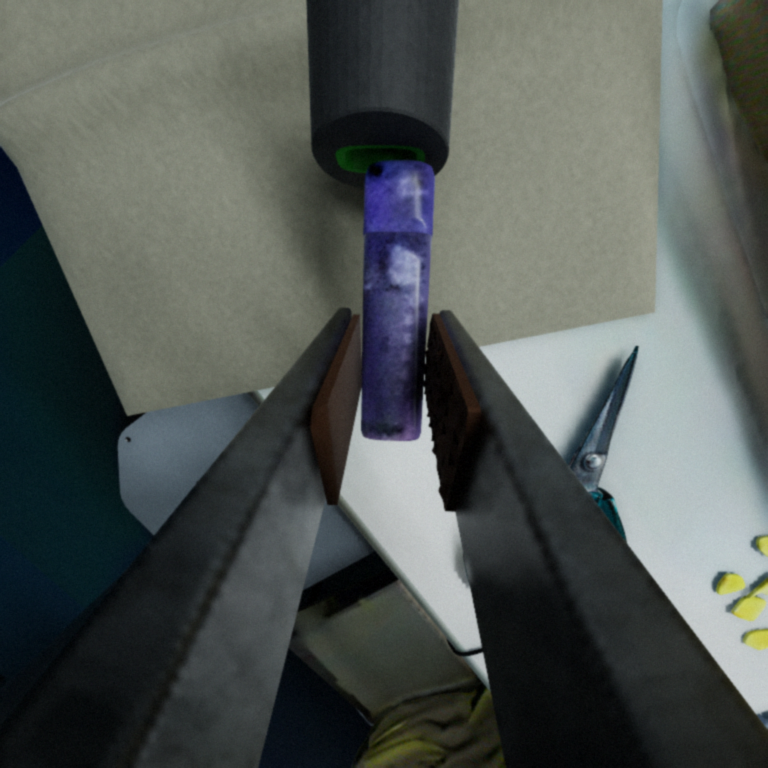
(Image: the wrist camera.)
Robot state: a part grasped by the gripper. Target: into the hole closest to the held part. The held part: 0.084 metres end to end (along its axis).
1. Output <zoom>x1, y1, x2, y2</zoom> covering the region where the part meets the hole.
<zoom>270, 130, 600, 460</zoom>
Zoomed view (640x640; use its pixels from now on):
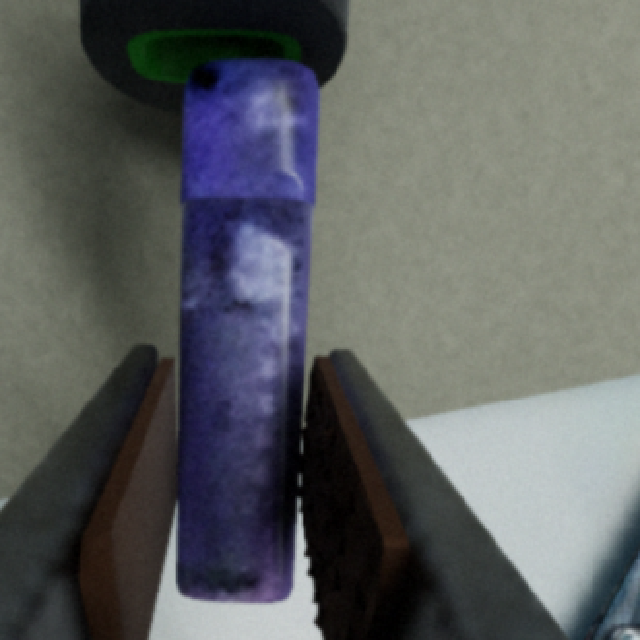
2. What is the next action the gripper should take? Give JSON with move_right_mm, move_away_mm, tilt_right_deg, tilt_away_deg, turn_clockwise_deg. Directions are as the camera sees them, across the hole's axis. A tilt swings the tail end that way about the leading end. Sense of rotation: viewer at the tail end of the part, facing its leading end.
{"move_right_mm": -5.9, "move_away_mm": 1.9, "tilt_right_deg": 0, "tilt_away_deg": 4, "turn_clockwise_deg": 0}
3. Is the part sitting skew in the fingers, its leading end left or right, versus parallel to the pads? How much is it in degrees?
0 deg
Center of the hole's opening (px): [214, 59]
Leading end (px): [252, 76]
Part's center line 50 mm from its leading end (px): [240, 405]
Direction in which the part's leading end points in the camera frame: [0.03, -0.98, -0.17]
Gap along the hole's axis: 3.1 mm
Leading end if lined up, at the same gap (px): [213, 81]
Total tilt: 4 deg
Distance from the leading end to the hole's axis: 6.2 mm
